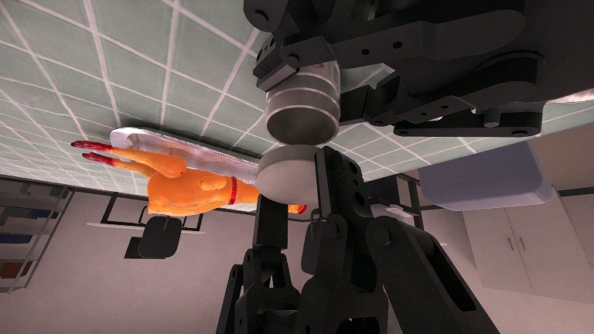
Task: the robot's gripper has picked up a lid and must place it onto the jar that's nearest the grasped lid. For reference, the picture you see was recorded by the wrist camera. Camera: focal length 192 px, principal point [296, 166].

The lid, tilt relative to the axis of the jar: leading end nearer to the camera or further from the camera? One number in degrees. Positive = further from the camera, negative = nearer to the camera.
14

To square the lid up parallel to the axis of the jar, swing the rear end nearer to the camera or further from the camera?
Further

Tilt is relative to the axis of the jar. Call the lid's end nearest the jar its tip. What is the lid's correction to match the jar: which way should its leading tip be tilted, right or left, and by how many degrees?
Right, 3 degrees

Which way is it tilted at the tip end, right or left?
left

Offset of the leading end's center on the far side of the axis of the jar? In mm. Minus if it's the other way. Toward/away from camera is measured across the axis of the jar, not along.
16.3
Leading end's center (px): [298, 171]
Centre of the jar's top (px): [301, 130]
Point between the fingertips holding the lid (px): [298, 182]
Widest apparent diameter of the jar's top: 75 px
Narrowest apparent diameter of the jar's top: 42 px
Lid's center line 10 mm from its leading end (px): [298, 185]
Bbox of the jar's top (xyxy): [263, 105, 338, 147]
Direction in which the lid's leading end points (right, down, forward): [0.01, -0.80, 0.59]
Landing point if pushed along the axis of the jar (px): [300, 143]
